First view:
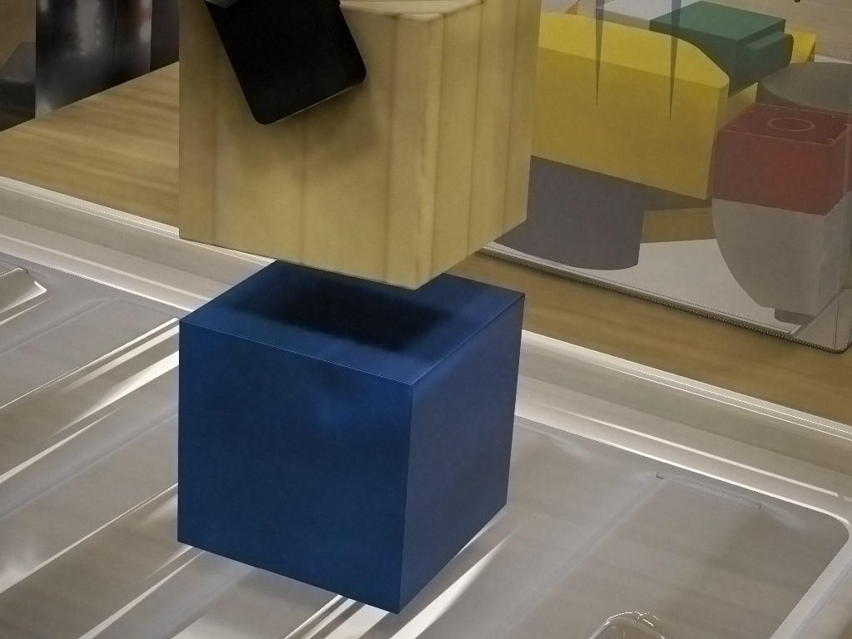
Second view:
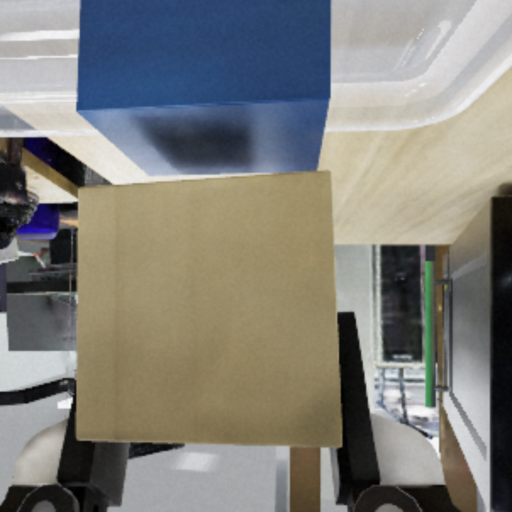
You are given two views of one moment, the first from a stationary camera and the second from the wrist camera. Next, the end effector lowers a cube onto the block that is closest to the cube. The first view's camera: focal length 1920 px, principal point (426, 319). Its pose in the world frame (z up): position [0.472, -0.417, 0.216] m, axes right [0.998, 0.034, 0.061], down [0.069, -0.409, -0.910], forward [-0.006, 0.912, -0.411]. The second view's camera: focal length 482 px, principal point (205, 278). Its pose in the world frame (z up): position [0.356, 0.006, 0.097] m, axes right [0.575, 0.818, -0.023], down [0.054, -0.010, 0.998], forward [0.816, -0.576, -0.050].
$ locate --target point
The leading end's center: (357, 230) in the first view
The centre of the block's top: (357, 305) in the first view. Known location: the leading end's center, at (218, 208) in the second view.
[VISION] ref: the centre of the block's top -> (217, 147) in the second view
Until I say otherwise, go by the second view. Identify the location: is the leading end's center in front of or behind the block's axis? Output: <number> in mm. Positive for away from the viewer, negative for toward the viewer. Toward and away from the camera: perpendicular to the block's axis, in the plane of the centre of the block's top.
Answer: -1

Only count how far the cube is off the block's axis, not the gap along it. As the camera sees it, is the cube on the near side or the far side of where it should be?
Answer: the near side

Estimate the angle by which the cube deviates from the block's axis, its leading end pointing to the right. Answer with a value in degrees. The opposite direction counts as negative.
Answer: -2

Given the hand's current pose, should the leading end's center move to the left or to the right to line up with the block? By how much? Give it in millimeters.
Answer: Left, 1 mm

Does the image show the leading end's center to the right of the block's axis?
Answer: Yes

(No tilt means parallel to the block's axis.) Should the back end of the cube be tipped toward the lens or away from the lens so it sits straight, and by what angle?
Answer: Away from the lens, 3°

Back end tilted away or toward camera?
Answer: toward
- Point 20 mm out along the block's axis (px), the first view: (361, 213)
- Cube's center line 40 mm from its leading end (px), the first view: (364, 32)
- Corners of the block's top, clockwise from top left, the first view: (176, 319), (309, 237), (527, 292), (413, 385)
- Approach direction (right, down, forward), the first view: [-0.06, 0.91, 0.41]
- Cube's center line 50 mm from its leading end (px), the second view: (222, 414)
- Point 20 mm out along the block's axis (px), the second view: (215, 225)
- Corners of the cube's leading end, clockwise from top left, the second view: (76, 186), (331, 168), (317, 224), (150, 232)
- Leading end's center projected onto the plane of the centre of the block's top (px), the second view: (219, 145)
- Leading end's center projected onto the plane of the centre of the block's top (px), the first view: (353, 302)

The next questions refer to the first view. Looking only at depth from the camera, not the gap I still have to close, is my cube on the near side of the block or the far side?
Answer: It's on the far side.

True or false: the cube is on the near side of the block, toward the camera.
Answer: False
